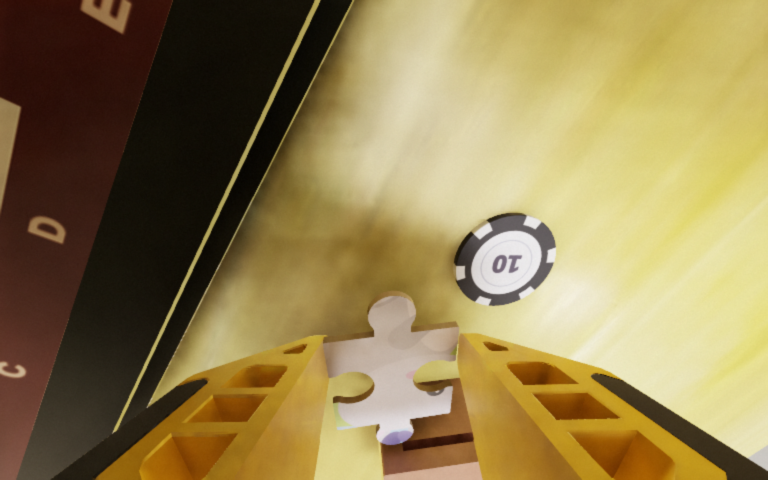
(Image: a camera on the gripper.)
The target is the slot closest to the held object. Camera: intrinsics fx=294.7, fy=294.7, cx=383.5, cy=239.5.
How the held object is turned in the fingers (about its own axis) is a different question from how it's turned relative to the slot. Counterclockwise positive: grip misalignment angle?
+7.3°
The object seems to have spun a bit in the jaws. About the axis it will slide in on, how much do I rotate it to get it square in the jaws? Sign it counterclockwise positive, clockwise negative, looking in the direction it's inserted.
-7.3°
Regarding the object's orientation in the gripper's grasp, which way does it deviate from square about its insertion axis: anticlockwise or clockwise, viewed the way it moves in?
Anticlockwise
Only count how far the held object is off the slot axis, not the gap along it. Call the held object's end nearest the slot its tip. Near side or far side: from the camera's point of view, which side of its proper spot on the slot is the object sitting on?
Near side
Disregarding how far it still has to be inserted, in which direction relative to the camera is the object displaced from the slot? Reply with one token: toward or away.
toward
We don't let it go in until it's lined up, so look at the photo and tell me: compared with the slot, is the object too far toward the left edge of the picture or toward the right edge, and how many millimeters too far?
Toward the left edge, 23 mm
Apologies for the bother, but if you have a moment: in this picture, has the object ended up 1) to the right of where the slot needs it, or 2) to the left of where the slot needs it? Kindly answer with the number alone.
2
